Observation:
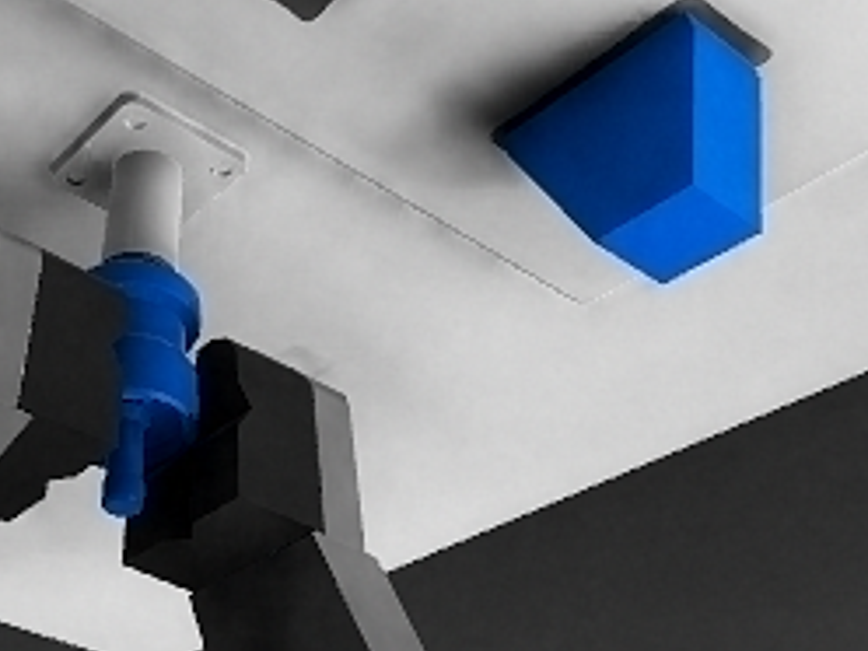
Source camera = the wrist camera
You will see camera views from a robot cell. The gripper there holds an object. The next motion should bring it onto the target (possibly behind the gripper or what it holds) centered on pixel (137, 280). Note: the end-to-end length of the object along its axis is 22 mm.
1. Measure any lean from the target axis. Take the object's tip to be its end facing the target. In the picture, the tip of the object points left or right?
left
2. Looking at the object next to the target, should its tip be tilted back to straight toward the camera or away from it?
Its tip should be tilted back toward the camera.
